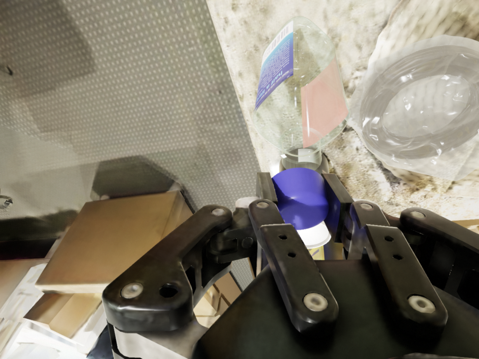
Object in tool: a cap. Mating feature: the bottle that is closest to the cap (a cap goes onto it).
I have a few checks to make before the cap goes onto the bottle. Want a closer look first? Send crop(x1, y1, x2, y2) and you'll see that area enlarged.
crop(200, 110, 350, 260)
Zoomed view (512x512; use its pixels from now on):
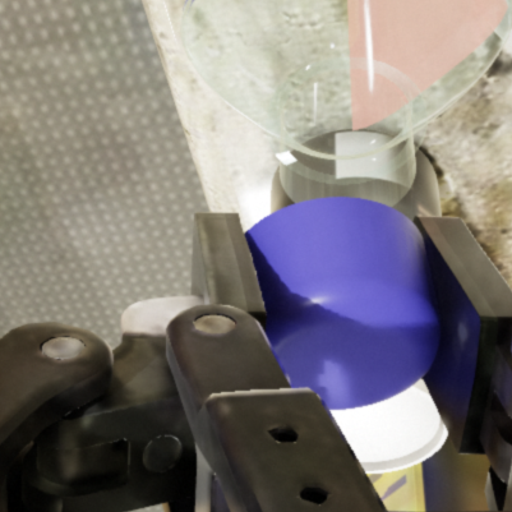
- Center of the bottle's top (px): (346, 172)
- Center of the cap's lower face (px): (326, 263)
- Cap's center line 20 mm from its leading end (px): (342, 365)
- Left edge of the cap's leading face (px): (229, 272)
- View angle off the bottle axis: 41.8°
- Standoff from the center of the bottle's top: 33.5 mm
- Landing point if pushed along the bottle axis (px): (324, 130)

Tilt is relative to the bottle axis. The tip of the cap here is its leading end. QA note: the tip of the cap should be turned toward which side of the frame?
Right

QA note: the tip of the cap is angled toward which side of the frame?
Left

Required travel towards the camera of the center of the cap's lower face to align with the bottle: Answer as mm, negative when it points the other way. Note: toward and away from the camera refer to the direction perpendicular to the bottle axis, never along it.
-10.4

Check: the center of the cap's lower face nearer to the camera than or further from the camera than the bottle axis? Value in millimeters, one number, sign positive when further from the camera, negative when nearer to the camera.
-10.4

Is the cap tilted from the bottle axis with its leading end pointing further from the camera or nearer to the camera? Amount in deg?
Nearer, 2.9°
